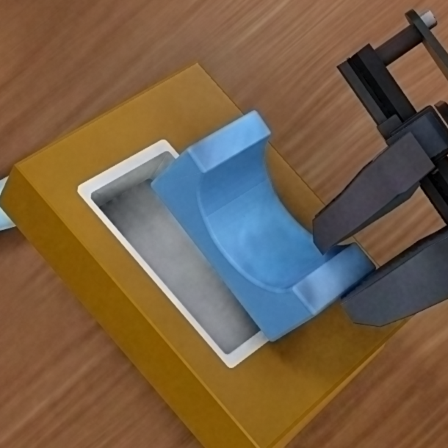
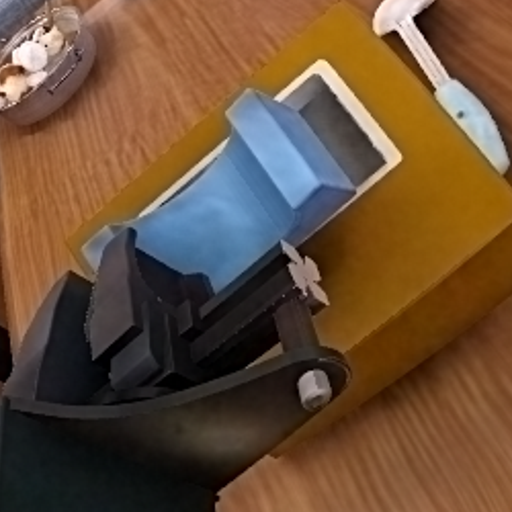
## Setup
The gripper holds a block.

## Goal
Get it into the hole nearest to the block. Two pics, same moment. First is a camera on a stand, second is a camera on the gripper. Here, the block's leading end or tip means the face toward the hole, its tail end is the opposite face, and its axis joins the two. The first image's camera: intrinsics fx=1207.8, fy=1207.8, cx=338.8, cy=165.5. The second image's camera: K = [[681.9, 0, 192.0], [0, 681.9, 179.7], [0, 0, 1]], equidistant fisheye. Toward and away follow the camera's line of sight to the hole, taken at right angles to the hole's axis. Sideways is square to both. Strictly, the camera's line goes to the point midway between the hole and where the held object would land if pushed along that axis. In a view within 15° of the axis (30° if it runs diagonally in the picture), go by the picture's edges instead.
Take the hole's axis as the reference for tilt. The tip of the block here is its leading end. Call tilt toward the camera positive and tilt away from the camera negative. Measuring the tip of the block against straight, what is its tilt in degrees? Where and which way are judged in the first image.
-3°
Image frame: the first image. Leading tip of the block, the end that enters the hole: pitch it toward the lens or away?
Toward the lens
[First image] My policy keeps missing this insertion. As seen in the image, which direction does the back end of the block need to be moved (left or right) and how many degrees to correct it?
Left, 6 degrees
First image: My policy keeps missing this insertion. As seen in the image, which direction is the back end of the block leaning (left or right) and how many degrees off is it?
Right, 6 degrees
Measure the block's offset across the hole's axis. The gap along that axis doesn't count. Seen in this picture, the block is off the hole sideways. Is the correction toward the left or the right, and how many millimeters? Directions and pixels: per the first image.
Toward the left, 10.2 mm
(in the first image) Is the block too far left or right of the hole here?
right
